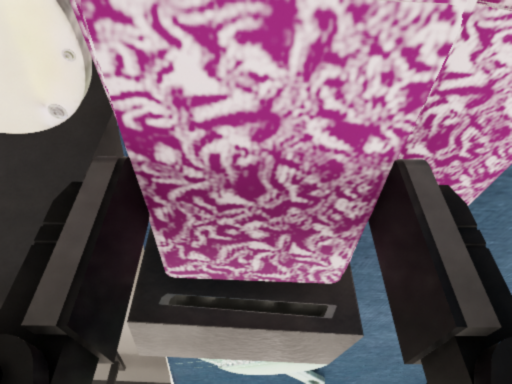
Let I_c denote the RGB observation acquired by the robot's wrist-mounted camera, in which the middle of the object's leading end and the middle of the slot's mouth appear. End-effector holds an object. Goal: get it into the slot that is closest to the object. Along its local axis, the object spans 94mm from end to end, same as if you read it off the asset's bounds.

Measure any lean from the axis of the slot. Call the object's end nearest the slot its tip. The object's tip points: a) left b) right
b

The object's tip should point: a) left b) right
a

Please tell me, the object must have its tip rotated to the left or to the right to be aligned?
To the left.

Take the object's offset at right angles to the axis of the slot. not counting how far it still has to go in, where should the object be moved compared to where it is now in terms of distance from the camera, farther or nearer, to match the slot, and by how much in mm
nearer, 2.3 mm

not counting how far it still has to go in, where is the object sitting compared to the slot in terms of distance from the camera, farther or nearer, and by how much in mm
farther, 2.3 mm

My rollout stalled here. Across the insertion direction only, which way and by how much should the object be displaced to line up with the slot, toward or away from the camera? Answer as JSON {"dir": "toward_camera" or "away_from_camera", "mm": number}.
{"dir": "toward_camera", "mm": 2.3}

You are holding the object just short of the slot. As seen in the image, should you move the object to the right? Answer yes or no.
Yes

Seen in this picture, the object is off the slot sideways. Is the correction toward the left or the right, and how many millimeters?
Toward the right, 1.3 mm
